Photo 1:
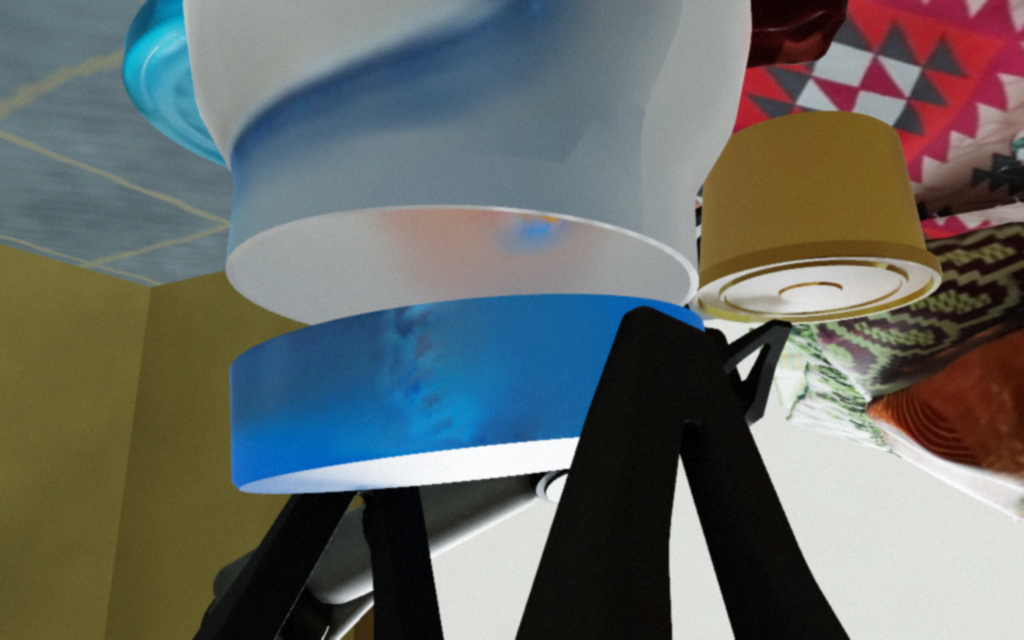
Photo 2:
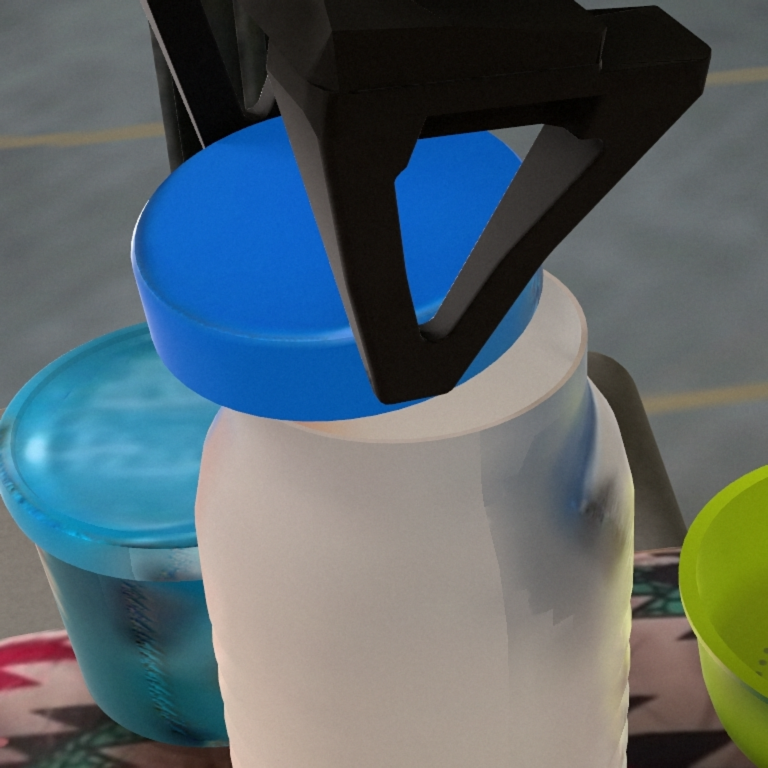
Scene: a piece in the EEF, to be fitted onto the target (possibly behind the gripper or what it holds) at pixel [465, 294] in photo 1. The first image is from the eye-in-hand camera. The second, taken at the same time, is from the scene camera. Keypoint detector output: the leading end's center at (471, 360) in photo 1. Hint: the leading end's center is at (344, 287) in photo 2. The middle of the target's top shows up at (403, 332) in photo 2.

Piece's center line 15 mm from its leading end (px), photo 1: (480, 449)
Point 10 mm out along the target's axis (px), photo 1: (464, 356)
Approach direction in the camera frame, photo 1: [0.01, -0.97, 0.26]
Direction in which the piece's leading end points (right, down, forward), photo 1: [-0.11, -0.96, 0.24]
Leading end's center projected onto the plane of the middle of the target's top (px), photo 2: (347, 321)
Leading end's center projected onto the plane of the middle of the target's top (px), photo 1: (472, 314)
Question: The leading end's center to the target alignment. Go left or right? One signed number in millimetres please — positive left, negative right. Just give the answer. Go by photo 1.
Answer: +1.2
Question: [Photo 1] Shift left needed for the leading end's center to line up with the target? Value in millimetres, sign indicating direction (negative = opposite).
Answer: +1.2
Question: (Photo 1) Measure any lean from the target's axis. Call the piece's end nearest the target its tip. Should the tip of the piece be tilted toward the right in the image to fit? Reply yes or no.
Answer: yes
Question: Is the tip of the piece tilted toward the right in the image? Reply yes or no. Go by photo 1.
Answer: no
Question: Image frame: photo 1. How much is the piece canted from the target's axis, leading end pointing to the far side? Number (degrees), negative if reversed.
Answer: 0
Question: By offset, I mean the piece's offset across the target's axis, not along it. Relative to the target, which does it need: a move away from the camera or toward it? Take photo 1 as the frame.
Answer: toward
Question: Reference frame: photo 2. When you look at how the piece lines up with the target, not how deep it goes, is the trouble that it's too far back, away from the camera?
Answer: Yes
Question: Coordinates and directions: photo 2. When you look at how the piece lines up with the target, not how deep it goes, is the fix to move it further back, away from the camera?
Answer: No
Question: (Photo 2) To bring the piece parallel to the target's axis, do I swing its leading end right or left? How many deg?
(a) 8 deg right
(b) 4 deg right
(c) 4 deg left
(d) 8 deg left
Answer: c
